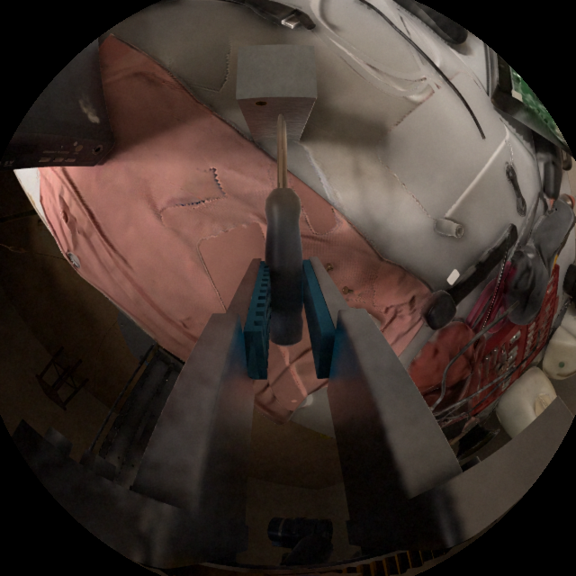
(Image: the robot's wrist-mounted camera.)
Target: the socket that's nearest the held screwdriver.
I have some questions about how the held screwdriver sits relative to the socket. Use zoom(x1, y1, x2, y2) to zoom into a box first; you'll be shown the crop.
zoom(220, 80, 320, 180)
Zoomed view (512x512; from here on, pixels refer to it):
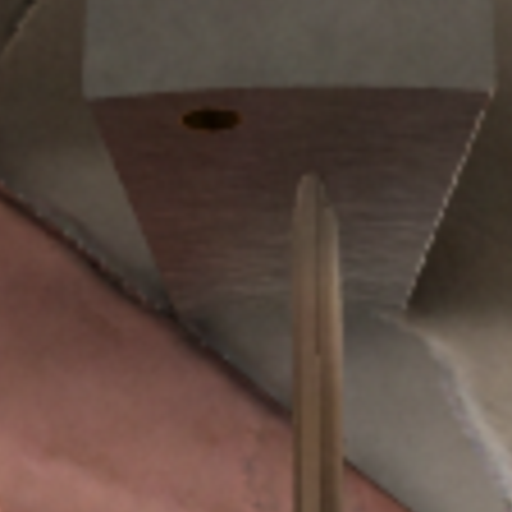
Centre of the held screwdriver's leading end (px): x=312, y=174
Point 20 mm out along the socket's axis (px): x=212, y=346
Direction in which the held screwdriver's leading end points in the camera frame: [-0.03, -0.97, -0.22]
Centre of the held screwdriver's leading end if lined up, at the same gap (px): x=211, y=143
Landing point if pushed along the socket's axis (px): x=312, y=152
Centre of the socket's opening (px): x=211, y=120
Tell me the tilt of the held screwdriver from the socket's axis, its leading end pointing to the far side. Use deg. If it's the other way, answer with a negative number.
11
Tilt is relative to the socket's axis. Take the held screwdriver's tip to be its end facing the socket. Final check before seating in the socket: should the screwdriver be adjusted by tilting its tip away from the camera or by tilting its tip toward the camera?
It should be adjusted by tilting its tip 11° toward the camera.
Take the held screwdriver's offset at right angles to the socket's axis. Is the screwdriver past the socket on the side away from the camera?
Yes
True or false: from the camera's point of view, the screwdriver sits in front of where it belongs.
False
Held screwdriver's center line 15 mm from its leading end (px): x=316, y=321
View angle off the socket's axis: 65°
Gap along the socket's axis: 0.22 cm
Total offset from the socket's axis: 1.12 cm
